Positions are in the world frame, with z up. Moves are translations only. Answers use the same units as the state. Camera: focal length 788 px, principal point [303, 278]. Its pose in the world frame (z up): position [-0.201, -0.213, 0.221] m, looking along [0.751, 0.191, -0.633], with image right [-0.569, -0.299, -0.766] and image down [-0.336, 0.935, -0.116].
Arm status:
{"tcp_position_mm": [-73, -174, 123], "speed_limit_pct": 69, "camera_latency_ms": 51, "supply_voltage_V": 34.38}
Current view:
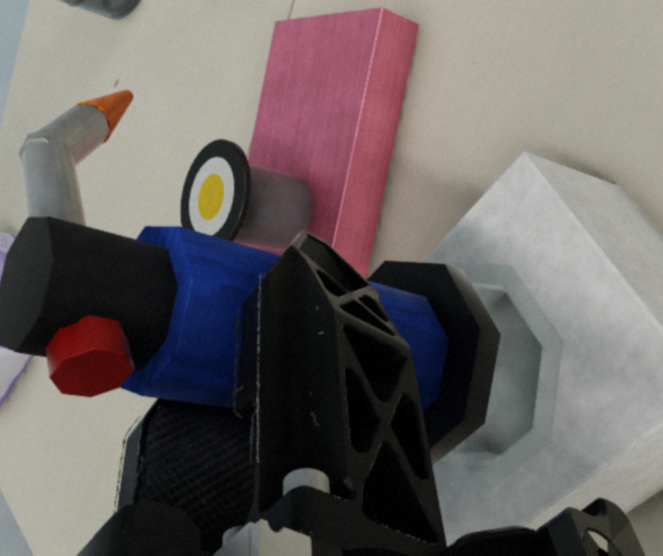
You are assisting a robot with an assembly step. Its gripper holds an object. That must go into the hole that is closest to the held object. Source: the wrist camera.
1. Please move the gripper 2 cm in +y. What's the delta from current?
[0, 20, 0]
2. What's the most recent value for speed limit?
69%
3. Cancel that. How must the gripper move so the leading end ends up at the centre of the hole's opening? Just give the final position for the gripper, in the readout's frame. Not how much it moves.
[-63, -169, 93]
